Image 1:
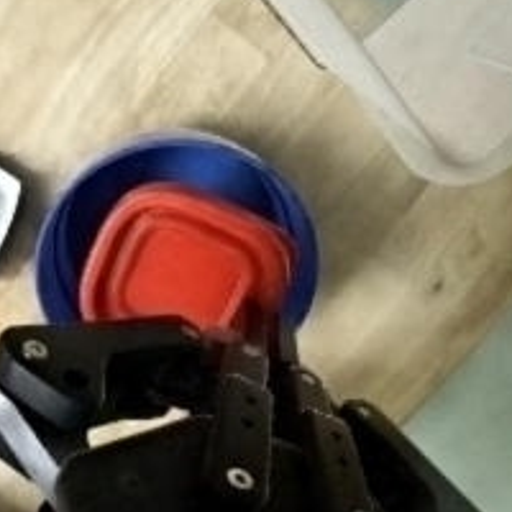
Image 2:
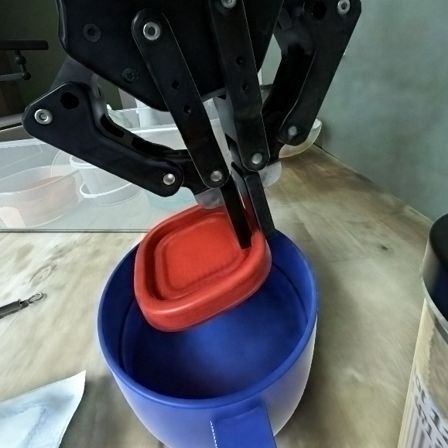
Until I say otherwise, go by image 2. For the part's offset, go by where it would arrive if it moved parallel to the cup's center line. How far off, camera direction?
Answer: 5.2 mm too far from the camera.

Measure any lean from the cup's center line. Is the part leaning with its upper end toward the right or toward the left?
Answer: Its upper end is leaning toward the left.

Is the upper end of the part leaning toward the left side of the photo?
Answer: Yes

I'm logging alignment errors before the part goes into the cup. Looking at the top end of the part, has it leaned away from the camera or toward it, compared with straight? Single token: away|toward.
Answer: toward

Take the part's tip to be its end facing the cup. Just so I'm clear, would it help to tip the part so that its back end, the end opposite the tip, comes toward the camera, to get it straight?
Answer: No
